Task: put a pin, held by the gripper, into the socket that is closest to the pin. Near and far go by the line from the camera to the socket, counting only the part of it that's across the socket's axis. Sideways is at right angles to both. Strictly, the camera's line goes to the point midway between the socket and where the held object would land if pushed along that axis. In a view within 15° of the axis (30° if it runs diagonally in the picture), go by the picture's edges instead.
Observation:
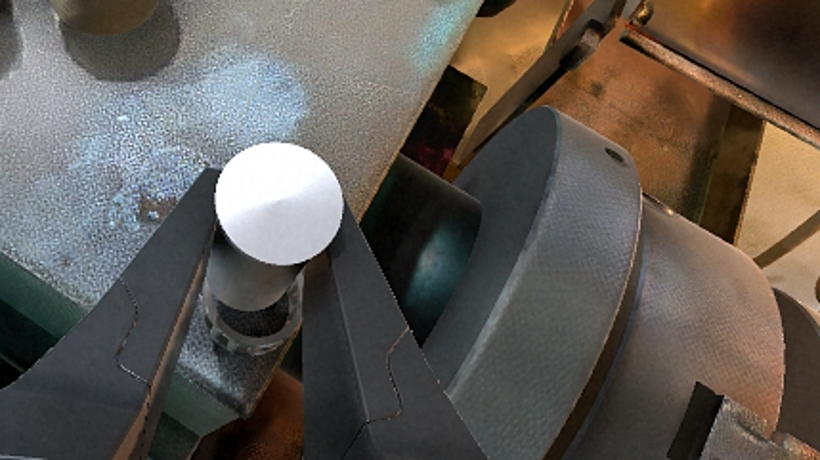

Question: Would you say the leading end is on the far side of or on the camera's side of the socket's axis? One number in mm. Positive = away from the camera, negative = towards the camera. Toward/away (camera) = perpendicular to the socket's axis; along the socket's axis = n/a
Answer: 2.2

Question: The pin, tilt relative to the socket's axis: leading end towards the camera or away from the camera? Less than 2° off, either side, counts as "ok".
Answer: ok

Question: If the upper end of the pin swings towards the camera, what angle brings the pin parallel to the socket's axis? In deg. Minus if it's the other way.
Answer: -1.1
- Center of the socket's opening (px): (256, 292)
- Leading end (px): (247, 267)
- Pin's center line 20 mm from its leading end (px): (259, 242)
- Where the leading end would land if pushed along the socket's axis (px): (244, 274)
